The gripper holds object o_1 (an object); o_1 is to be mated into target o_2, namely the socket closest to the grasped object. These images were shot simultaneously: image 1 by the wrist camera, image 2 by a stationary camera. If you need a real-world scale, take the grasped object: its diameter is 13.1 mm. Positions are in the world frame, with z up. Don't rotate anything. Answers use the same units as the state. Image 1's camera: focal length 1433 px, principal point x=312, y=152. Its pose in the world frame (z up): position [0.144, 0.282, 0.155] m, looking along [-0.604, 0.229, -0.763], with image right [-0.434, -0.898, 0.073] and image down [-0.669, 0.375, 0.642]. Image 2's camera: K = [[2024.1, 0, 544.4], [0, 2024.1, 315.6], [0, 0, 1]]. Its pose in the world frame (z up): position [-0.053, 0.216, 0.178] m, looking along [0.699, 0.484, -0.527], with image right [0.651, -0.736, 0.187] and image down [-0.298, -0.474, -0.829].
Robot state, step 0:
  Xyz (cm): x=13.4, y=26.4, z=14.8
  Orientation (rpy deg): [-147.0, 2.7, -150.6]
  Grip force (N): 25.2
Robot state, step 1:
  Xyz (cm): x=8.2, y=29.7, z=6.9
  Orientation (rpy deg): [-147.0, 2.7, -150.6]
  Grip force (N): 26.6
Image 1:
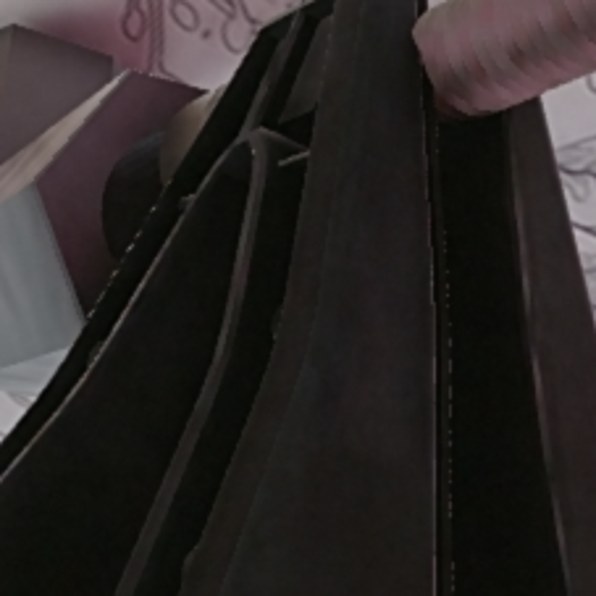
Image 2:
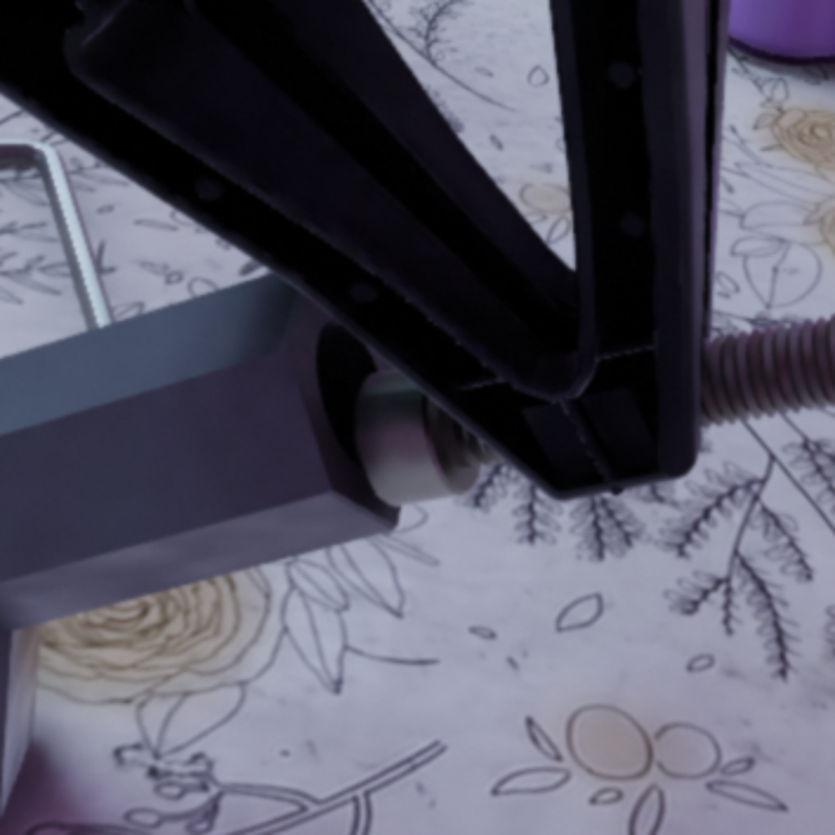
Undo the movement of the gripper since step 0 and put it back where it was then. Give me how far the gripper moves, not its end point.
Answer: x=5.2, y=-3.3, z=7.9
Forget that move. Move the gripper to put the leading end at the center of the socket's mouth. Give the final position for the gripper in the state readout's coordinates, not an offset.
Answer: x=8.2, y=30.1, z=7.2
